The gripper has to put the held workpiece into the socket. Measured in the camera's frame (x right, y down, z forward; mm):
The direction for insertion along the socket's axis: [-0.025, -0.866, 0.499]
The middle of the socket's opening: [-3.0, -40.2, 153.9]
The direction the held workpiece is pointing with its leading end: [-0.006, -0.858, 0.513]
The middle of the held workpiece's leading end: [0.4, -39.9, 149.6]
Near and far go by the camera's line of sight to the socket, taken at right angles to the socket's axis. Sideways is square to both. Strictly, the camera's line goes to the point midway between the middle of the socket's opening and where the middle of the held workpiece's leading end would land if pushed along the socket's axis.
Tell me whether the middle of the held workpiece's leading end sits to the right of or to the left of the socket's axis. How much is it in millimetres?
right, 3.4 mm

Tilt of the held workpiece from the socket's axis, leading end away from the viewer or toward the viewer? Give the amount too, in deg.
away, 1°

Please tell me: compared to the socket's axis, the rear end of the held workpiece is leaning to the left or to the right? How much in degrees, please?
left, 1°

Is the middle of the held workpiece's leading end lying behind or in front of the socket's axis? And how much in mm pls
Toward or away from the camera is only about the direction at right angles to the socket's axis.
in front, 3.5 mm
